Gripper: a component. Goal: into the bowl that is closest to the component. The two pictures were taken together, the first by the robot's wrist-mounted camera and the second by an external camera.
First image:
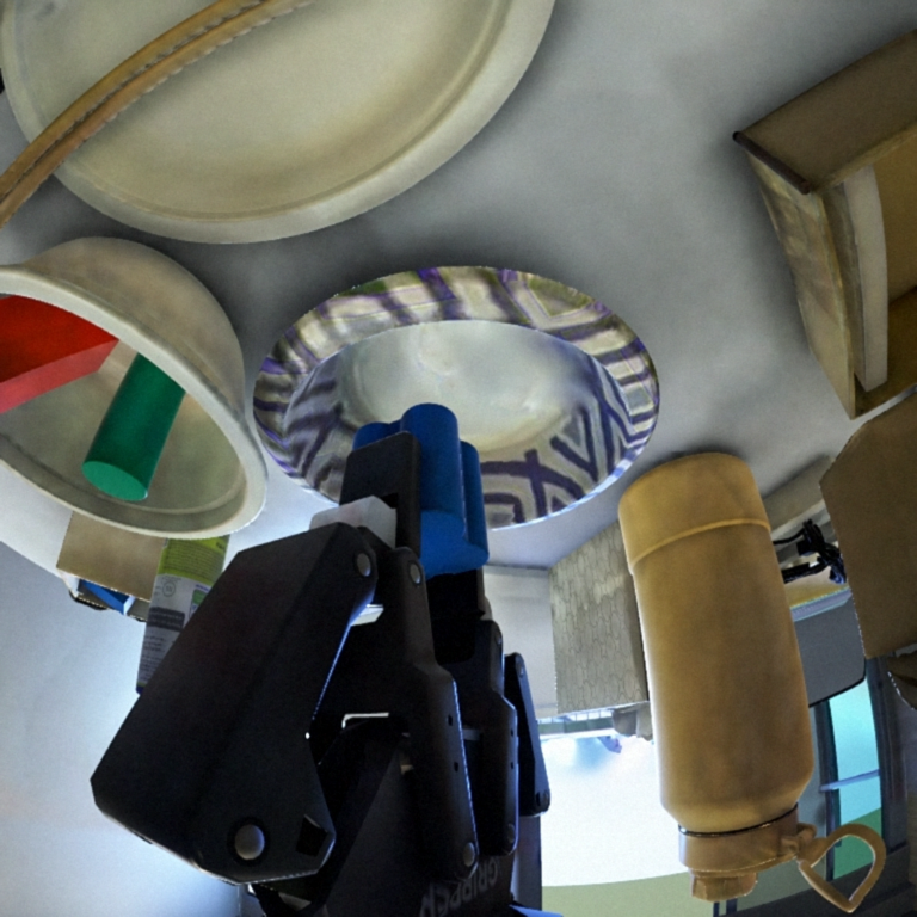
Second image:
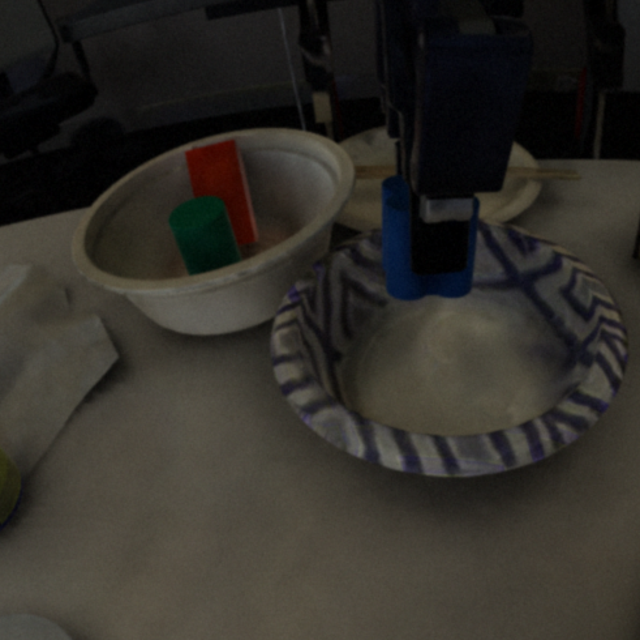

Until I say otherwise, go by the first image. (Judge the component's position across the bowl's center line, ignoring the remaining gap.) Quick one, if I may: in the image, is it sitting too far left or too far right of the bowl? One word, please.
left

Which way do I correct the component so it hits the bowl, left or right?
right

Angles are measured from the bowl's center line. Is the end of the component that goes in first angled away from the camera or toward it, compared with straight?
away

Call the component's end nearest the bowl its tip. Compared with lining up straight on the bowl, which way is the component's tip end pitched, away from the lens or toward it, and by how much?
Away from the lens, 8°

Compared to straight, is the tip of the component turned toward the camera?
No

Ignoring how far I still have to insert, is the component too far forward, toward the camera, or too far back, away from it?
It's too far forward.

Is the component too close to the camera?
Yes.

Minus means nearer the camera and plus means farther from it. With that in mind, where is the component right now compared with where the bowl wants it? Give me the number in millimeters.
-12 mm
